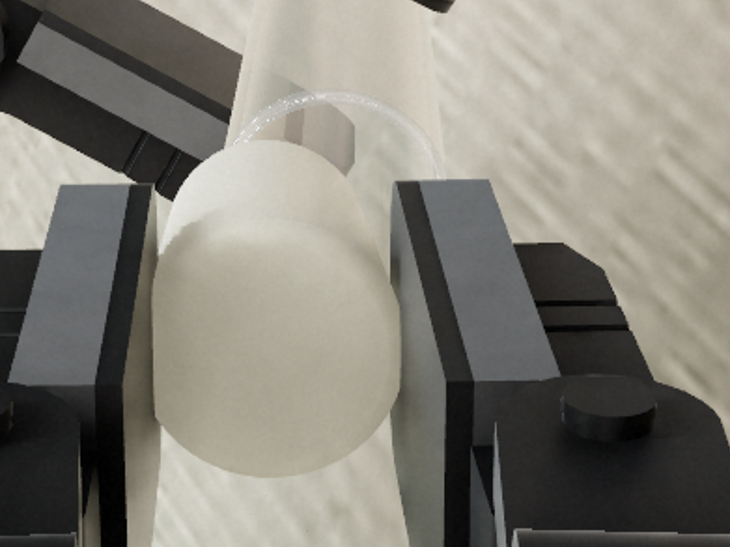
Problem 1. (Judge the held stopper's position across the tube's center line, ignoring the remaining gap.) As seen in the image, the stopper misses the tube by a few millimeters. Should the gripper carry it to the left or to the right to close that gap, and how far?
To the right, 5.3 mm
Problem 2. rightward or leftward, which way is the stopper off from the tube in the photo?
leftward
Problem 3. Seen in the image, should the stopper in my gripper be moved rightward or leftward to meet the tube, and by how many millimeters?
Rightward, 5.3 mm
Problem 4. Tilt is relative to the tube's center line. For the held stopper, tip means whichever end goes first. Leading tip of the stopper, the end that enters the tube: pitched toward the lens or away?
Away
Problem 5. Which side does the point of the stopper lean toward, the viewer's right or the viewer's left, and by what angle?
The viewer's left, 3.1°
